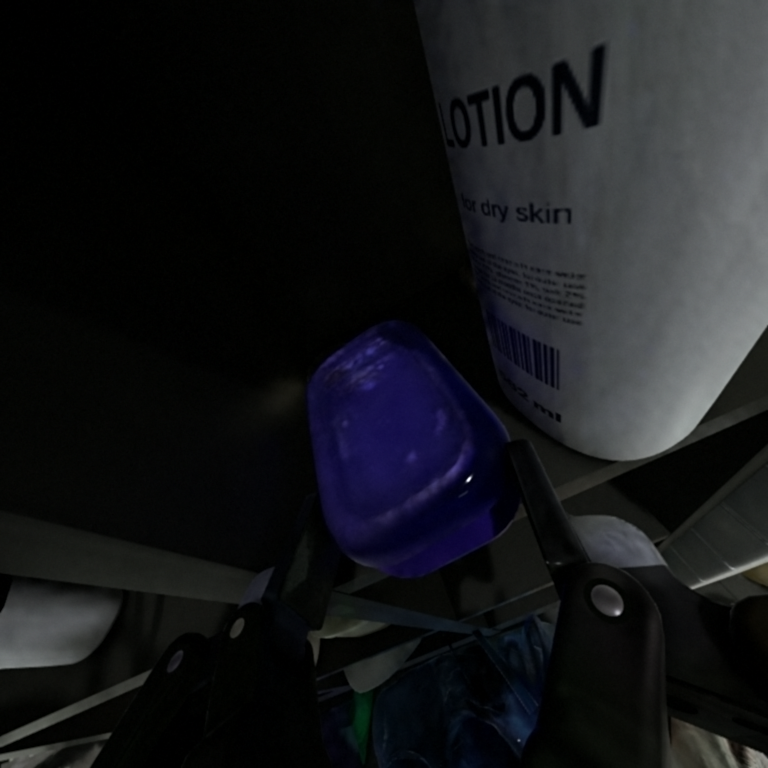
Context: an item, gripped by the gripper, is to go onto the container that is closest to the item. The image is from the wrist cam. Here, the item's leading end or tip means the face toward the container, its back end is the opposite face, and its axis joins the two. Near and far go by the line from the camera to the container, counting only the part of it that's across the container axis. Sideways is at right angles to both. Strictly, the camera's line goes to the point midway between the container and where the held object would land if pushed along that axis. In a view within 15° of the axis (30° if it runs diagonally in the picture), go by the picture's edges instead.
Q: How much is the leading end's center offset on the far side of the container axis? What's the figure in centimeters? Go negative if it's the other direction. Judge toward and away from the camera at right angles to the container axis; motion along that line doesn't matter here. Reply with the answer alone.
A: 0.0
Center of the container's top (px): [404, 440]
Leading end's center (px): [384, 414]
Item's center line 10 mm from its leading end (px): [373, 402]
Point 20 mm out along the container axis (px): [389, 418]
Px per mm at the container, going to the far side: 1.7
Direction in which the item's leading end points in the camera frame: [0.48, 0.58, 0.66]
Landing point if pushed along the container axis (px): [404, 441]
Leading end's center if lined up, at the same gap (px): [385, 413]
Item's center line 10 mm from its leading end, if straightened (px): [375, 401]
